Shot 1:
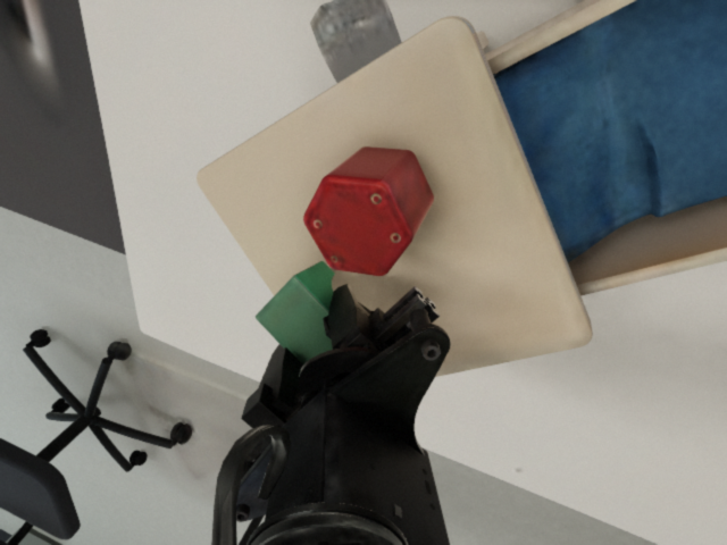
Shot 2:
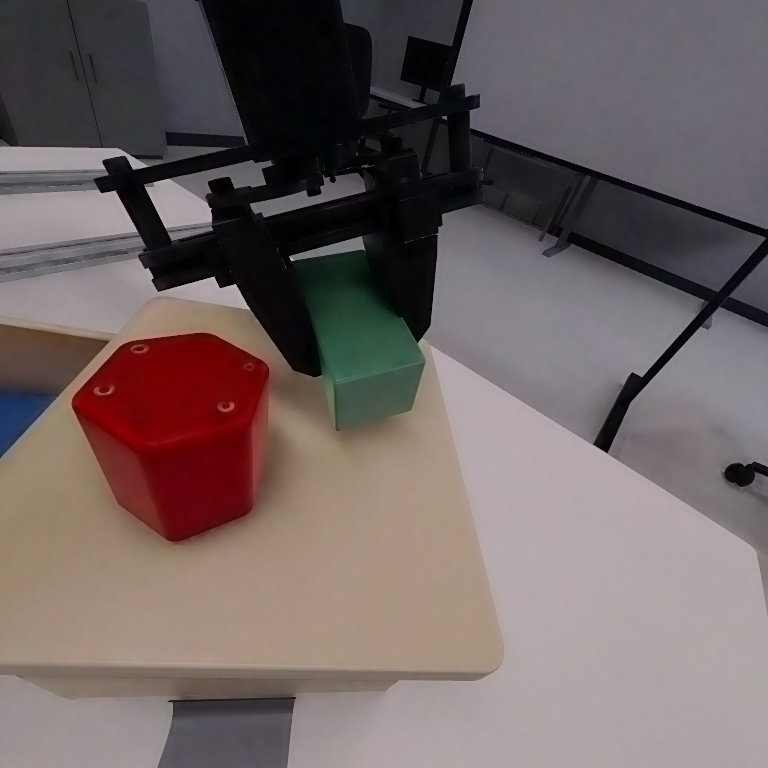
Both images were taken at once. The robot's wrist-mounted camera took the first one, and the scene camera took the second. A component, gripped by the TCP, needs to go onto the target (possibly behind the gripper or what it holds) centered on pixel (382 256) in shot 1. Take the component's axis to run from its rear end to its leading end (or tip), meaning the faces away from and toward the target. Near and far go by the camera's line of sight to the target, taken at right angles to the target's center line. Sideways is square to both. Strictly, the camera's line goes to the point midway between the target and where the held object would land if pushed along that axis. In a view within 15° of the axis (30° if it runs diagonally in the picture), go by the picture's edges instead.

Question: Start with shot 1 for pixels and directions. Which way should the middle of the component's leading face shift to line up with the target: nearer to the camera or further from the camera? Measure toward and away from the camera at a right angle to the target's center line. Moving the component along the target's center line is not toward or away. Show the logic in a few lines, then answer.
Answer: Shot 1: leading end at (345, 322), target at (382, 256)
Shot 2: leading end at (350, 361), target at (275, 420)
Let g be the gap along the axis, d the offset away from shot 1's camera, and s the offset to the right in shot 1
s ≈ 2.0 mm
In shot 1 it looks 37.0 mm out along the axis: 0.54 g + 0.84 d - 0.01 s = 37.0
In shot 2 it looks 27.8 mm across the axis (right is positive): 0.91 d - 0.42 s = 27.8
Solving: g = 19.6 mm, d = 31.5 mm
Answer: Nearer
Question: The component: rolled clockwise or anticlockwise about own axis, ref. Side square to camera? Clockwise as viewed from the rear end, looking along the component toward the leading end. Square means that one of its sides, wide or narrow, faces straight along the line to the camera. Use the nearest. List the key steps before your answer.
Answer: Across its leading end, its midline runs from (303, 278) to (387, 367)
Square to the camera, that would run from (301, 281) to (390, 364)
So it's rolled about 4° clockwise
Answer: Clockwise
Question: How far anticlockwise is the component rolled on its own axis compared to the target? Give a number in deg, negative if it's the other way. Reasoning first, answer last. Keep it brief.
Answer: Across its leading end, its midline runs from (303, 278) to (387, 367)
Matched to the target, that would run from (320, 267) to (370, 376)
So it's rolled about 21° anticlockwise
Answer: 21
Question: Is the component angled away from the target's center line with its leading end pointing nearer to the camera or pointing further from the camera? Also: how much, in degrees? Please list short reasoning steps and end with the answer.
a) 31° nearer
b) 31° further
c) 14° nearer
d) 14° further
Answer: If it were straight, the component would be seen about 42° from end-on
It's seen about 28° from end-on
Its rear end leans 42 - 28 = 14° nearer to the camera, so its leading end points further from the camera
Answer: d
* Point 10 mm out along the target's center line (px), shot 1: (376, 266)
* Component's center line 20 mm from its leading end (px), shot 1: (331, 338)
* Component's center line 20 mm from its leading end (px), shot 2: (349, 325)
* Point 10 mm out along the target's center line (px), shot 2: (276, 402)
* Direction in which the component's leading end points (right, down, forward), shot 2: [-0.07, 0.59, 0.81]
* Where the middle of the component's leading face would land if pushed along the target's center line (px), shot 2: (343, 395)
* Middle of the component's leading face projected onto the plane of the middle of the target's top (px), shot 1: (358, 301)
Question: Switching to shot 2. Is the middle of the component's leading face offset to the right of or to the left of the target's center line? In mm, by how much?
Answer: Right, 25.6 mm
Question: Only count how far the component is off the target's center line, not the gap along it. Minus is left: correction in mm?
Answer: -25.6 mm
